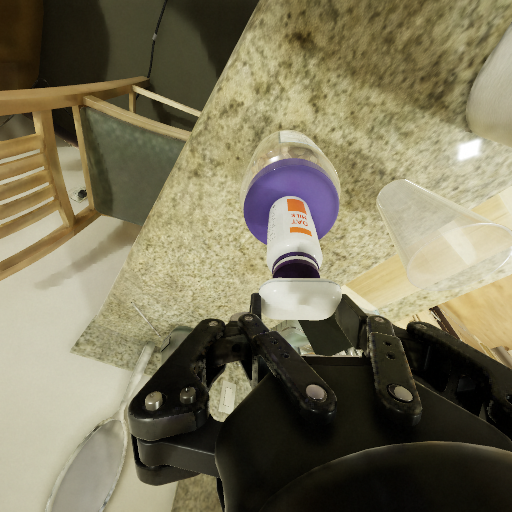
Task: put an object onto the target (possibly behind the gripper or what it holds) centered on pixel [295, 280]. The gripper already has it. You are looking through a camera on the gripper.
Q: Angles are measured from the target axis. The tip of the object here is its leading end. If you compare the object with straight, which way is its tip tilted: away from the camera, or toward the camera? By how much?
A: Toward the camera, 9 degrees
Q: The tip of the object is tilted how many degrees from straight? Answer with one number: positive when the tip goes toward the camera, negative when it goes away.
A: +9°
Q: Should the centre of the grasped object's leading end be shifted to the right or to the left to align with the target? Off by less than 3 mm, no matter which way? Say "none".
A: none
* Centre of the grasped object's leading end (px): (297, 289)
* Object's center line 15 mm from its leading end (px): (299, 307)
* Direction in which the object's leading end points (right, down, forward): [0.03, -0.76, 0.65]
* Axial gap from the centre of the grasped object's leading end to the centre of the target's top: 10 mm
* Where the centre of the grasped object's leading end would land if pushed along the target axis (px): (296, 280)
